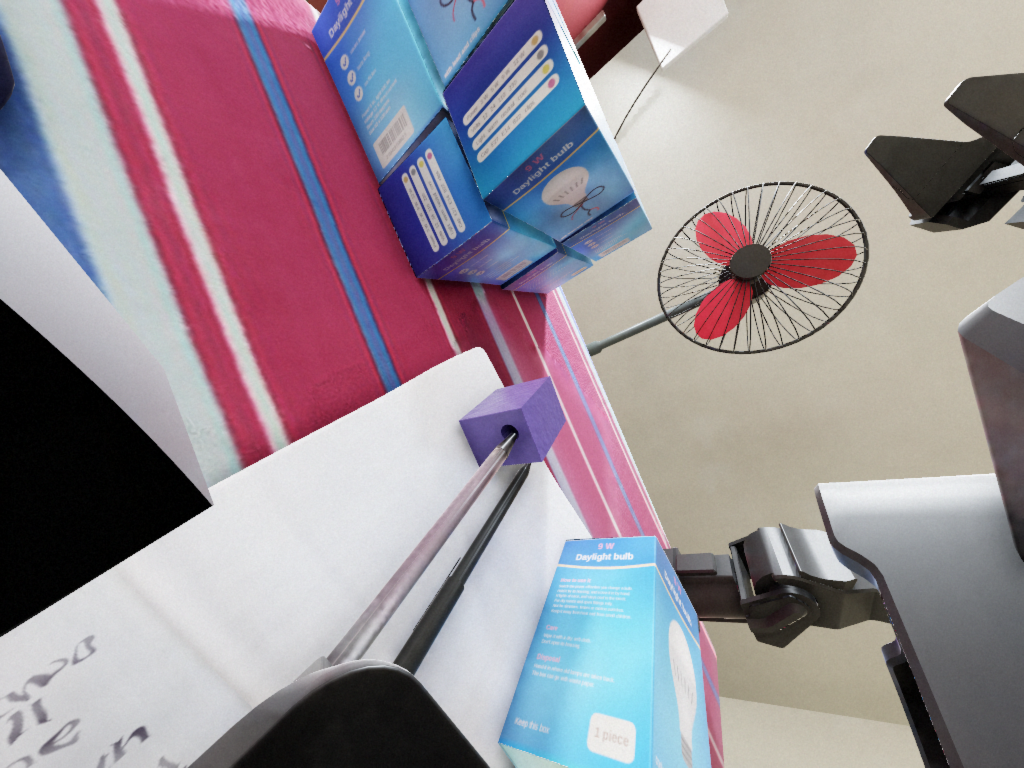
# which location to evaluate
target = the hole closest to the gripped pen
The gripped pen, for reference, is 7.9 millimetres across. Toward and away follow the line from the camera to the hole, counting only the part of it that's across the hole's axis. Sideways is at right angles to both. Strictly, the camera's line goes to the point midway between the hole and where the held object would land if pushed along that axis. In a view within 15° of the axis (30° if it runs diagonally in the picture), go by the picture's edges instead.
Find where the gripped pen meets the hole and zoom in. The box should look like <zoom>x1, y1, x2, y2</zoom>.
<zoom>450, 390, 550, 490</zoom>
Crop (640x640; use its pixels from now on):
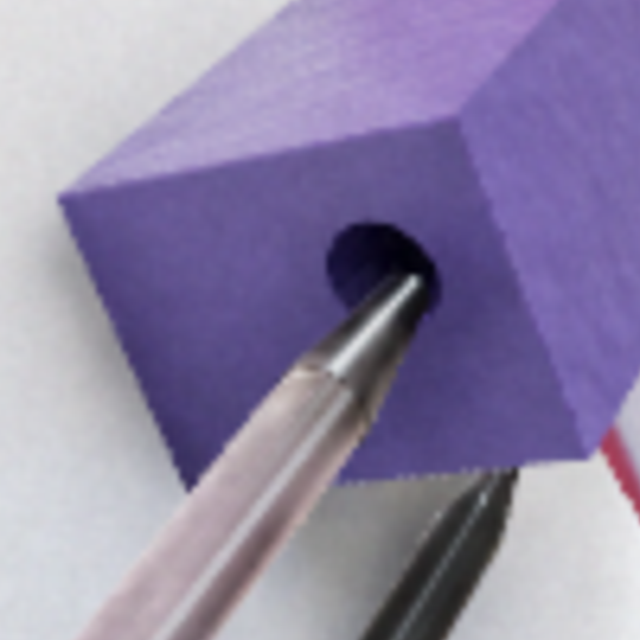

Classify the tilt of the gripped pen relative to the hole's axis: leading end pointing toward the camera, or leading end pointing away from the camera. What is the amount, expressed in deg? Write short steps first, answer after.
Leading end at (414, 287)
30 mm back along its center line: (238, 517)
If it were straight, that would be at (244, 498)
The difference has a component of 19.0 px away from the camera
At about 10.03 px/mm, that's 19.0 / 10.03 = 1.9 mm
Its back end leans asin(1.9 / 30) = 4° that way, so its leading end points toward the camera
Answer: Toward, 4°

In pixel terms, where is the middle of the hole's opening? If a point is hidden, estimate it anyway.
(382, 277)

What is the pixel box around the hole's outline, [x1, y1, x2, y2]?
[326, 221, 440, 332]

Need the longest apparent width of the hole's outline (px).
125 px

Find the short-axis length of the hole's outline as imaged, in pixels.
96 px

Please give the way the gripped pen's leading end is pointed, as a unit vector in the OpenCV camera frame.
[0.42, -0.41, 0.81]

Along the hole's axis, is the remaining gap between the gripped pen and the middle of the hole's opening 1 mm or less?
Yes

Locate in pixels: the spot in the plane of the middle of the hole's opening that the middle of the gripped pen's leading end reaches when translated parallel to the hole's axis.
(418, 282)
